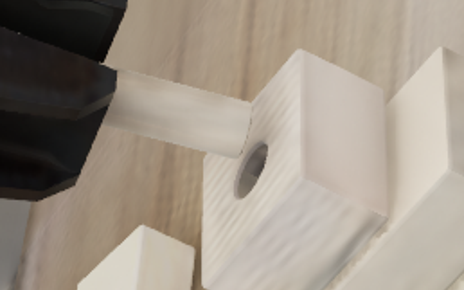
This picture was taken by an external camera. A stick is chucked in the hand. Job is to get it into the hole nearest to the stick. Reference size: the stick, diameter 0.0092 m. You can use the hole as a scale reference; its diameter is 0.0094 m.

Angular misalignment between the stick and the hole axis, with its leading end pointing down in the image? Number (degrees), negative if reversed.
-10

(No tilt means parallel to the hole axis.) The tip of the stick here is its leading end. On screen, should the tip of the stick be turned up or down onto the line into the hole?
down

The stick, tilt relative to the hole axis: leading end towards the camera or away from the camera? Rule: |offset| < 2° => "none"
towards

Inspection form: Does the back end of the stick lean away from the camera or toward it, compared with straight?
The back end leans 10° away from the camera.
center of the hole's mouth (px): (249, 169)
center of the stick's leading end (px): (244, 131)
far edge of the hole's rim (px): (239, 164)
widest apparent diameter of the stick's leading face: 59 px
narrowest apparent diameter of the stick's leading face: 11 px
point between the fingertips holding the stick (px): (94, 90)
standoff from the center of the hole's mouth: 3 mm
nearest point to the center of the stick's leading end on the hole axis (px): (230, 160)
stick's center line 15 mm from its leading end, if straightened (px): (162, 92)
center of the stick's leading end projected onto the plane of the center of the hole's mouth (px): (262, 140)
